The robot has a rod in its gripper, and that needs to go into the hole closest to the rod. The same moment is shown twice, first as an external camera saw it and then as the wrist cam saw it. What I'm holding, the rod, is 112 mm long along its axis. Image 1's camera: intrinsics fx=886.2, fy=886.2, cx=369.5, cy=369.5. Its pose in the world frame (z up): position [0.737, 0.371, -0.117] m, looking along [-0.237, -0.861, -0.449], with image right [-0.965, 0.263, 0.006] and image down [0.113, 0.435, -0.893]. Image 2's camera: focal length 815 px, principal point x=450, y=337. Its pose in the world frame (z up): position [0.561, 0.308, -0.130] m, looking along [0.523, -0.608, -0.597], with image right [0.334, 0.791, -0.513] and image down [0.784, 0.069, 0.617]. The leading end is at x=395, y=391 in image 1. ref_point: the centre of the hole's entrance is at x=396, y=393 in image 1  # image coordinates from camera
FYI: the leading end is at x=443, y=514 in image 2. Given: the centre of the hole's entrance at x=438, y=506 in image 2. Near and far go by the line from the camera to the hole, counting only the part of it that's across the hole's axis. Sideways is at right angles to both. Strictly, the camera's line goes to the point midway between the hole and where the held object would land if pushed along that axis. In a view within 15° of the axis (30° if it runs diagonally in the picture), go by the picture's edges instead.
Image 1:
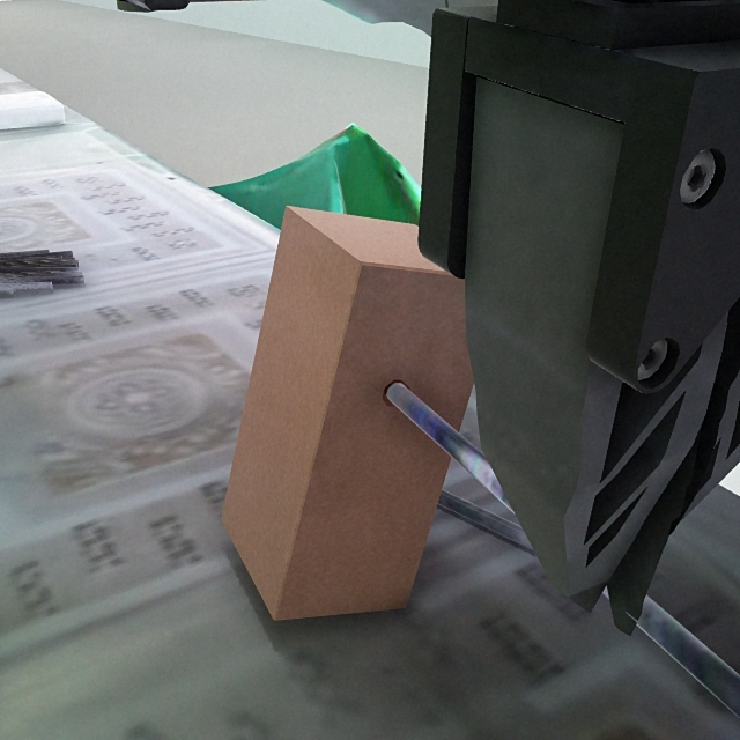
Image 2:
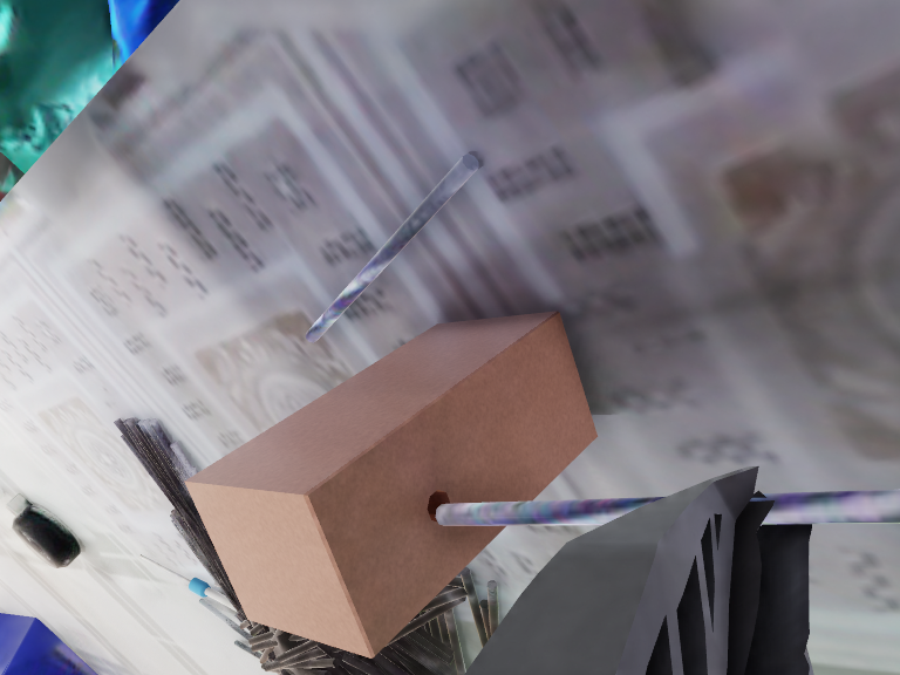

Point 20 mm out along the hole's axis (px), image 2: x=509, y=513
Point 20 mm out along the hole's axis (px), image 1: x=438, y=434
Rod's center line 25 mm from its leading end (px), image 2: x=532, y=513
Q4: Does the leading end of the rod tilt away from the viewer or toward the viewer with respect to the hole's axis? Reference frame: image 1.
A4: Toward
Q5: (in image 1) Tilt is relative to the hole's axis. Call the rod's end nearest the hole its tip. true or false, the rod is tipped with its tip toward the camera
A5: true
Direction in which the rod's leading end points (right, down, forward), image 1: [-0.50, -0.44, 0.75]
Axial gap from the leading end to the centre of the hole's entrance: 2 mm
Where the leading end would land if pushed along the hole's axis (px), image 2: x=437, y=514
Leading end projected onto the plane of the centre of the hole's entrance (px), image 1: x=392, y=388
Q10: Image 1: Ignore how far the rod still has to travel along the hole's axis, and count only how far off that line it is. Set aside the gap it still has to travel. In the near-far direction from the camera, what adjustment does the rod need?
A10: Move it farther from the camera.
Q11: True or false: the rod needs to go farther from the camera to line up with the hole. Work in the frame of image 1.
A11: True
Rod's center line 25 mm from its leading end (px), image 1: x=458, y=447
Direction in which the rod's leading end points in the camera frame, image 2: [-0.71, 0.16, 0.69]
